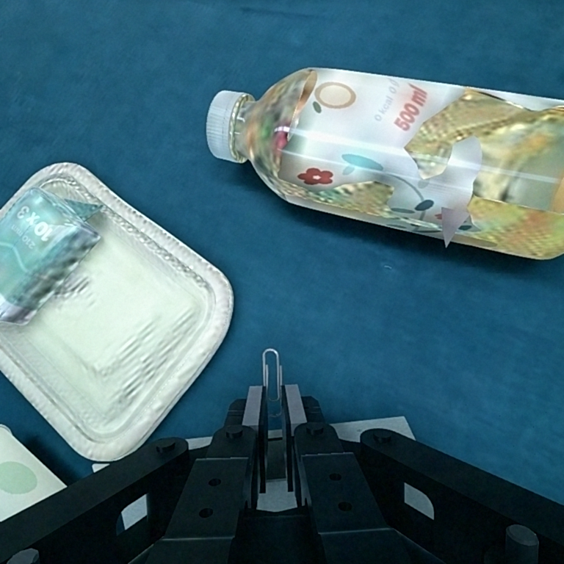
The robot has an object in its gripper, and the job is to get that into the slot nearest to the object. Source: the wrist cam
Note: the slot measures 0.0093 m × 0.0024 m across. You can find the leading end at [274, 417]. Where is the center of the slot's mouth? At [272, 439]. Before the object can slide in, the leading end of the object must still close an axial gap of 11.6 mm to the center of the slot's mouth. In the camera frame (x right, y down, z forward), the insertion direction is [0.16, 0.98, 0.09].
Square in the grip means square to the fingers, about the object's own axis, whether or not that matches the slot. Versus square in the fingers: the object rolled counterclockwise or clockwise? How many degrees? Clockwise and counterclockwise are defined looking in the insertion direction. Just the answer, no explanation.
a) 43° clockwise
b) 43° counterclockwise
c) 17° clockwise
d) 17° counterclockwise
c
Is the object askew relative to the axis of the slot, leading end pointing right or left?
left
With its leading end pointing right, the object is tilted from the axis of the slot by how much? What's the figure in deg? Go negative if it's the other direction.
-8
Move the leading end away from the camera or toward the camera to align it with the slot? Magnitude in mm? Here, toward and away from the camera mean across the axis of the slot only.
away, 5 mm
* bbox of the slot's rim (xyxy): [260, 436, 283, 442]
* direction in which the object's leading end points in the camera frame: [0.03, 1.00, 0.09]
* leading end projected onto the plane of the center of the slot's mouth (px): [278, 444]
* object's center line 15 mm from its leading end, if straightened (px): [267, 382]
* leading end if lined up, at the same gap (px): [267, 413]
